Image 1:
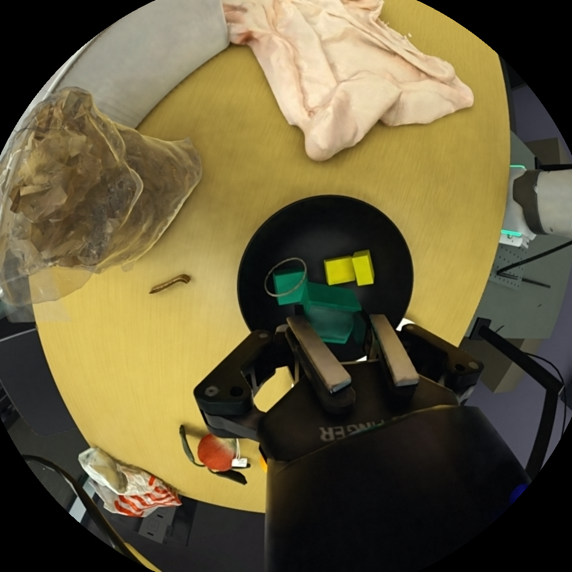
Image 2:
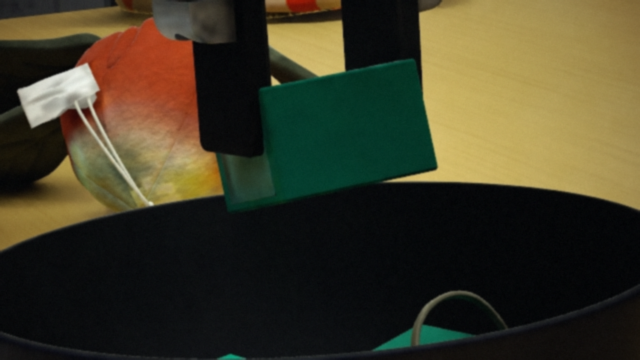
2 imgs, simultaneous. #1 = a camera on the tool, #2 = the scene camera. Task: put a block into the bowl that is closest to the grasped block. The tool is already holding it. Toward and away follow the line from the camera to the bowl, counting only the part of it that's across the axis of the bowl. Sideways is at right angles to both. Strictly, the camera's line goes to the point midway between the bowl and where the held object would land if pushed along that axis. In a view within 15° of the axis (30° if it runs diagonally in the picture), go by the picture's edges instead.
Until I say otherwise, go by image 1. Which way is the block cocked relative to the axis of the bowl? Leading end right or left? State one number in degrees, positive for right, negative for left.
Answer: 8
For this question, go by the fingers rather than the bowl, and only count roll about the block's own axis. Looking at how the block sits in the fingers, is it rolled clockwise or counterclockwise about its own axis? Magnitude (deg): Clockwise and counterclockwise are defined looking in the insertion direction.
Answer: Clockwise, 13°
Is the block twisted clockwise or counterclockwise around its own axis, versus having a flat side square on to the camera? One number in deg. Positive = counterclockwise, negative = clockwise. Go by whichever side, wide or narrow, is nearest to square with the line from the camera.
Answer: -28
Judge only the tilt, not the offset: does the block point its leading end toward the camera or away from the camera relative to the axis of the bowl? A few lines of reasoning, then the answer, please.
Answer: Leading end at (323, 303)
20 mm back along its center line: (327, 318)
If it were straight, that would be at (328, 313)
The difference has a component of 4.9 px away from the camera
At about 1.17 px/mm, that's 4.9 / 1.17 = 4.2 mm
Its rear end leans asin(4.2 / 20) = 12° that way, so its leading end points toward the camera
So: Toward
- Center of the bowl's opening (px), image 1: (332, 292)
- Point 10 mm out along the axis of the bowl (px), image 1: (335, 296)
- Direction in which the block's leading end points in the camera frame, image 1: [0.00, -0.52, 0.86]
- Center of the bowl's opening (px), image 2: (315, 258)
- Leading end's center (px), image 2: (332, 192)
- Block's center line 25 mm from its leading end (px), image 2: (310, 89)
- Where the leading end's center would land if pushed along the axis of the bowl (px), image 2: (335, 247)
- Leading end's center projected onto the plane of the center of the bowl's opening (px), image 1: (321, 298)
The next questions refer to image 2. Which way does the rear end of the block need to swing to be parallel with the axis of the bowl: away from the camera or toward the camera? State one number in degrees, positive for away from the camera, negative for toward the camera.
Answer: -12
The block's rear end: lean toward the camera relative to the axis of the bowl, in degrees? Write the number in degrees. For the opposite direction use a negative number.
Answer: -12
